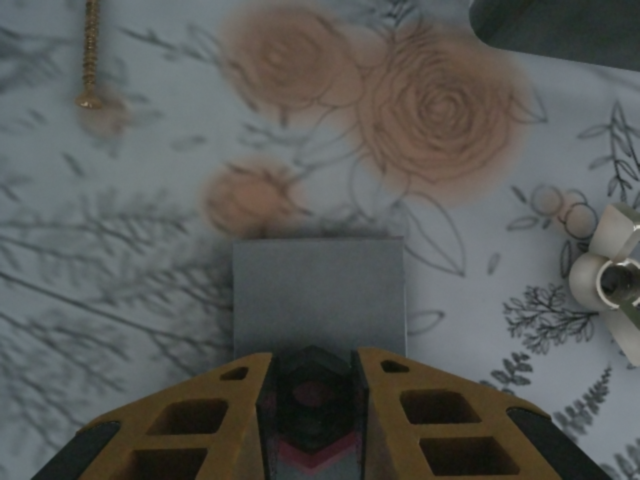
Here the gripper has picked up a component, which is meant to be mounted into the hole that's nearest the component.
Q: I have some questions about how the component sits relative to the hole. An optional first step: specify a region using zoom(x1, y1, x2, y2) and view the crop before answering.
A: zoom(160, 170, 470, 480)
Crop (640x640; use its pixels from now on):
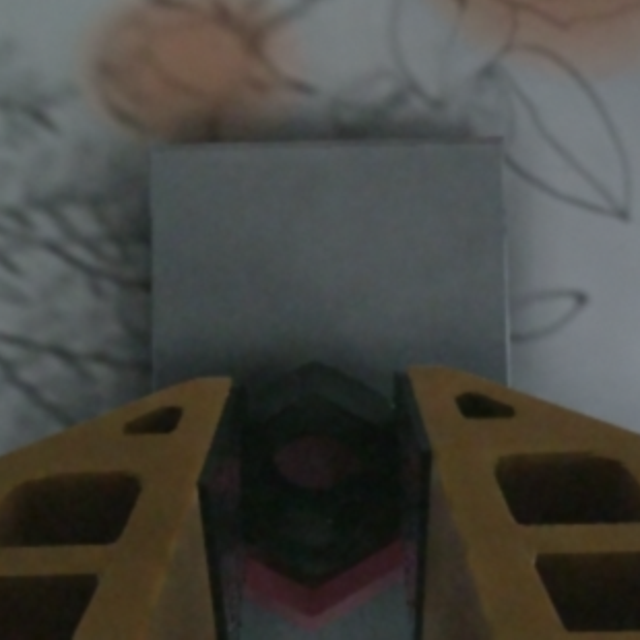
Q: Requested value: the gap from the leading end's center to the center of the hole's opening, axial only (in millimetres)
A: 1.2 mm
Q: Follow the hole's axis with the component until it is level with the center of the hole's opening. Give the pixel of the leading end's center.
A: (316, 438)
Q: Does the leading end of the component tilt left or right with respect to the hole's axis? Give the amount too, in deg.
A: Left, 1 degree
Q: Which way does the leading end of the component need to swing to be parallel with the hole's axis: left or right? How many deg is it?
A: Right, 1 degree
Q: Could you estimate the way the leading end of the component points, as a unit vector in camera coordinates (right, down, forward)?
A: [-0.01, -0.11, 0.99]
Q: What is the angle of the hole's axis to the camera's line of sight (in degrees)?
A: 22 degrees
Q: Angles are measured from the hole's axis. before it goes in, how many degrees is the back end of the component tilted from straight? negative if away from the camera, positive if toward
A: -7°
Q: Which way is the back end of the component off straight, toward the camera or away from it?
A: Away from the camera, by 7°.
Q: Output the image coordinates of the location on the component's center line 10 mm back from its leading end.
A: (315, 485)
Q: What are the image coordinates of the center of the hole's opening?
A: (309, 511)
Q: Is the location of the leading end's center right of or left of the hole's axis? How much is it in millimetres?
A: Right, 0.4 mm
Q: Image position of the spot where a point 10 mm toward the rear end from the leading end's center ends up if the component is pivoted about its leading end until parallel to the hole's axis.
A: (314, 474)
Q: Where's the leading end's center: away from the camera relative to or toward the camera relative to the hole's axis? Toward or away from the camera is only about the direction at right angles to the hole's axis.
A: Toward
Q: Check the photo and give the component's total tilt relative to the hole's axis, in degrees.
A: 7 degrees
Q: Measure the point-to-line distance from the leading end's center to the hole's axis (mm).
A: 8.4 mm
